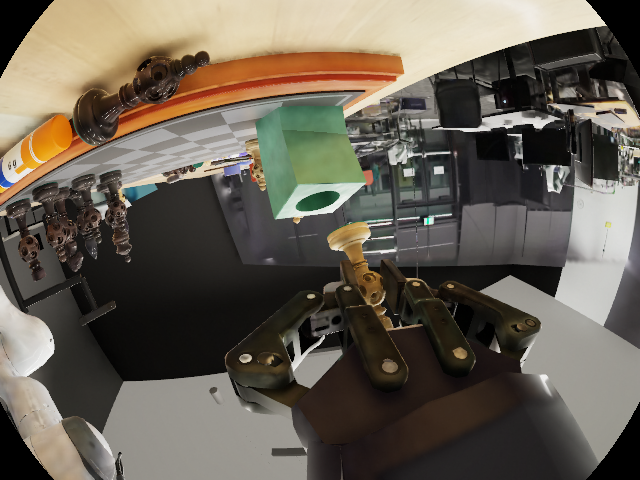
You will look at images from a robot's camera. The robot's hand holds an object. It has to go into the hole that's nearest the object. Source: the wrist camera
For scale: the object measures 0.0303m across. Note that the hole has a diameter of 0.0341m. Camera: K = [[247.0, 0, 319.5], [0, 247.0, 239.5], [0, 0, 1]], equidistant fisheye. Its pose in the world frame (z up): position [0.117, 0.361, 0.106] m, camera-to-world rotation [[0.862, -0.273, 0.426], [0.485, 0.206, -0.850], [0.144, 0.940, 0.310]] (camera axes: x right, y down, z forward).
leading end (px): (346, 229)
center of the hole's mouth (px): (317, 201)
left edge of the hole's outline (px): (295, 209)
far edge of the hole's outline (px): (321, 208)
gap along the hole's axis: 27 mm
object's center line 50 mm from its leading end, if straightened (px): (368, 298)
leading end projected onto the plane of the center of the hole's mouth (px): (335, 195)
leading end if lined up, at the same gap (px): (328, 236)

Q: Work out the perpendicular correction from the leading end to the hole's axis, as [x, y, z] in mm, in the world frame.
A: [-11.4, -7.0, 2.8]

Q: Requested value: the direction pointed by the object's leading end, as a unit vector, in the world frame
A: [0.10, -0.56, -0.82]

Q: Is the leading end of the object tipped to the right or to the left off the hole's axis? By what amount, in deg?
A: left, 2 degrees

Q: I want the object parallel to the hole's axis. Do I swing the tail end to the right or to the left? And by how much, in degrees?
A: left, 2 degrees

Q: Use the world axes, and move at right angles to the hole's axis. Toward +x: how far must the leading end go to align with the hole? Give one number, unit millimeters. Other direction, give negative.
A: -11

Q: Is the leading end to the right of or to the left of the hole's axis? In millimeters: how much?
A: right, 14 mm

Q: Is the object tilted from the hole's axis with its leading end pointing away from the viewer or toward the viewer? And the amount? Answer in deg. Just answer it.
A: away, 3 degrees

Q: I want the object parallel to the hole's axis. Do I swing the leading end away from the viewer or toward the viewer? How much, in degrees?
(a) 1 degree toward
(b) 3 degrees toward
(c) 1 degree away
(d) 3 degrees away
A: b

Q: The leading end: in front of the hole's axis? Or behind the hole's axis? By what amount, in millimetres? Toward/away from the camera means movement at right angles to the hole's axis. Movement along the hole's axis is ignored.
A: in front, 1 mm

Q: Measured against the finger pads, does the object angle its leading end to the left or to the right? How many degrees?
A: left, 15 degrees
